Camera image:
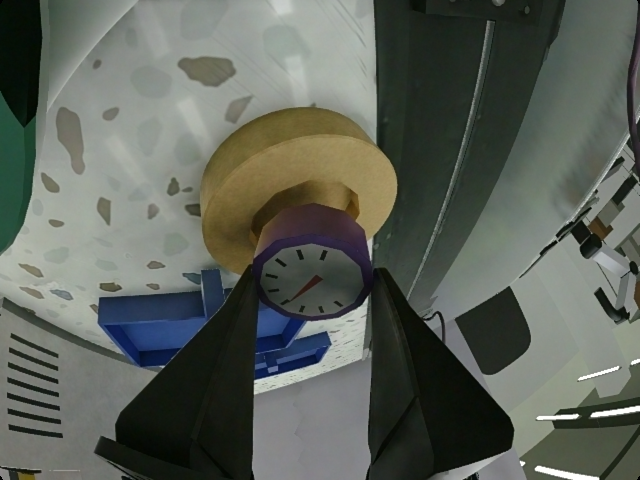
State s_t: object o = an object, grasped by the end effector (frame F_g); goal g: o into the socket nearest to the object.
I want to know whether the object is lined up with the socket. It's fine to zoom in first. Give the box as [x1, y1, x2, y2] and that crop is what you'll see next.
[200, 120, 410, 330]
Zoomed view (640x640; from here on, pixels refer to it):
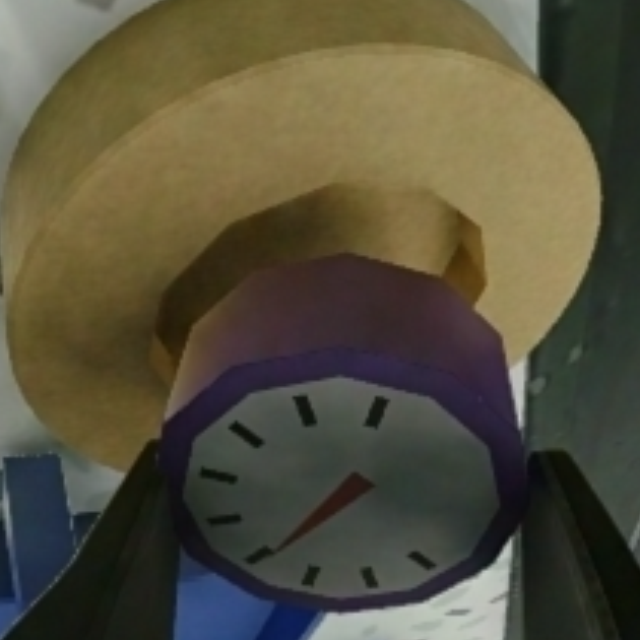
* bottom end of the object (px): (345, 399)
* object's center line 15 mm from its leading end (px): (341, 474)
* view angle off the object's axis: 39.6 degrees
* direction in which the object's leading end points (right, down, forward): [0.01, -0.61, 0.80]
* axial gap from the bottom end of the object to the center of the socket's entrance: 13 mm
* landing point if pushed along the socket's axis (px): (317, 330)
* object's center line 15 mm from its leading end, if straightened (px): (381, 488)
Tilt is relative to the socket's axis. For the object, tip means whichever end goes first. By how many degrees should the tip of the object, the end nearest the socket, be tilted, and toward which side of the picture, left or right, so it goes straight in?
15.3° to the left
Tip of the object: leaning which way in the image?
Right
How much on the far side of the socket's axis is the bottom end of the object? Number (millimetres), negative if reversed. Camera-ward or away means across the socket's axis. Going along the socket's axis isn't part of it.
2
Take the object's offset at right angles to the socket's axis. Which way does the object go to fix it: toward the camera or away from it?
Toward the camera, 2 mm.
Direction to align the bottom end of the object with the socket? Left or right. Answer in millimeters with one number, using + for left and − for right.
-2
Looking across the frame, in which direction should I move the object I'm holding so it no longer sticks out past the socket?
To the right.
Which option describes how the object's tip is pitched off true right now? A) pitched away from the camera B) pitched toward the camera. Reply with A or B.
A
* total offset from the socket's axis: 2 mm
